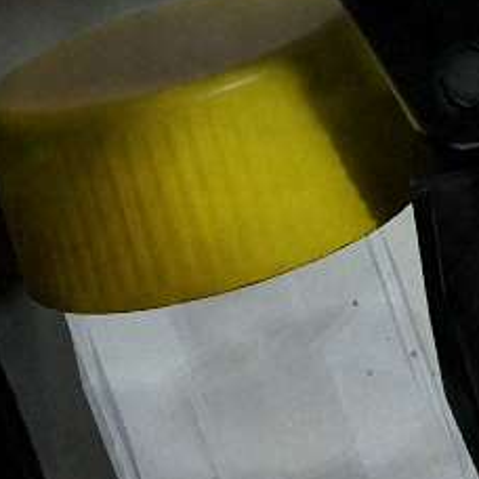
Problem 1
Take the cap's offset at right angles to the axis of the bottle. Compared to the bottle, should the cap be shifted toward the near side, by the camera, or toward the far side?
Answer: Toward the near side, 3.4 mm.
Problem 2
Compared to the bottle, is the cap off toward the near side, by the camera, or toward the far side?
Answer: Toward the far side, 3.4 mm.
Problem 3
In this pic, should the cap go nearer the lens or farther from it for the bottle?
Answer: Nearer
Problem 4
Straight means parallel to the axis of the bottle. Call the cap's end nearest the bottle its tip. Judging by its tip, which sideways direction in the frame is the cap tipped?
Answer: Left
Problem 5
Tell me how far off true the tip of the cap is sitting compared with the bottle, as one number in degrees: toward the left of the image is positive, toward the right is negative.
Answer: 2°
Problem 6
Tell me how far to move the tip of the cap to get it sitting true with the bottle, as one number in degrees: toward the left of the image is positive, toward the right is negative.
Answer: -2°
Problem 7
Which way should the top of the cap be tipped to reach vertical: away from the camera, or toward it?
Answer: toward
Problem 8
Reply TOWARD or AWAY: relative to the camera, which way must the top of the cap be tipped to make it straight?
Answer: TOWARD
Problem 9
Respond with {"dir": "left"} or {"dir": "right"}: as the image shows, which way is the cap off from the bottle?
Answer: {"dir": "right"}
